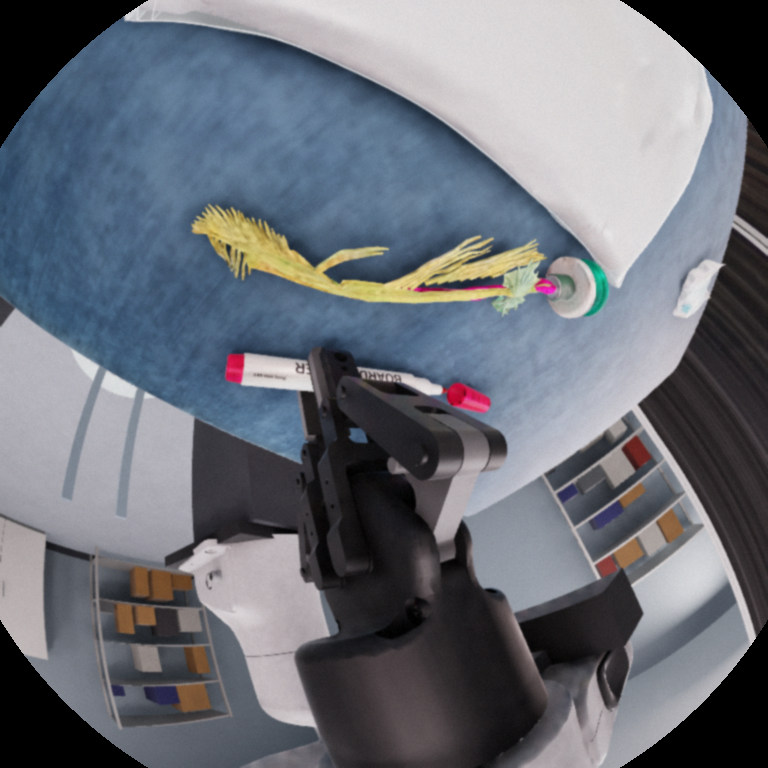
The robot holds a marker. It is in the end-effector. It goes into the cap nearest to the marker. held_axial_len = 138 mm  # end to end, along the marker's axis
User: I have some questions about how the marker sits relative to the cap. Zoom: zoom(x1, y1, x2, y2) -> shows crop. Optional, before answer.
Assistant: zoom(390, 340, 490, 440)
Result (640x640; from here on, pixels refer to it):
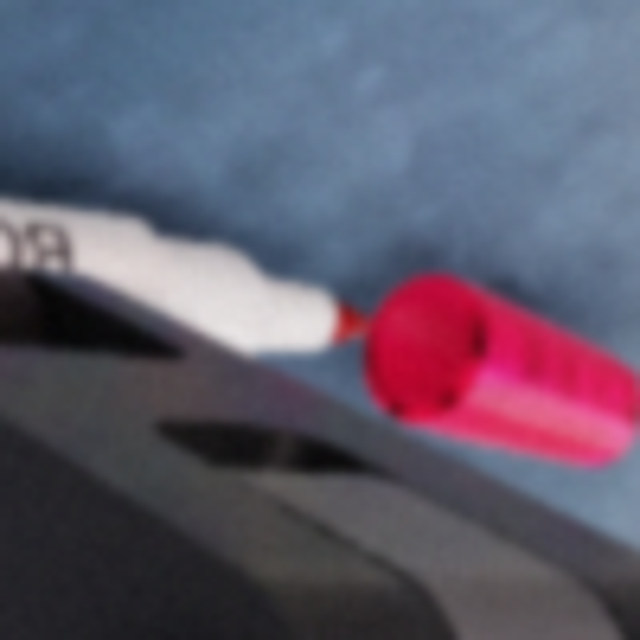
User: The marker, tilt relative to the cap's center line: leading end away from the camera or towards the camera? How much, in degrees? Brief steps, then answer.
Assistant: If it were straight, the marker would be seen about 39° from end-on
It's seen about 47° from end-on
Its tail end leans 47 - 39 = 8° away from the camera, so its leading end points towards the camera
Answer: 8° towards
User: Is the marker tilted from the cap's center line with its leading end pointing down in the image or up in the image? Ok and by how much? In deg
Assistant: 10° up
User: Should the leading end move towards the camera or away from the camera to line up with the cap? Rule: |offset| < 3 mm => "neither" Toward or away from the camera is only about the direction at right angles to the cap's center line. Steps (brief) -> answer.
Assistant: Leading end at (366, 324), cap at (423, 348)
Gap along the axis ≈ 11.4 mm
Pushed straight in, it lands at (427, 347)
Its miss has a component of 3.9 px towards the camera
Scale that way ≈ 7.21 px/mm
Offset = 3.9 / 7.21 = 0.5 mm
Answer: neither
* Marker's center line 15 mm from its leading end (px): (257, 313)
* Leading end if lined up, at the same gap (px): (361, 325)
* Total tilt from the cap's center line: 13°
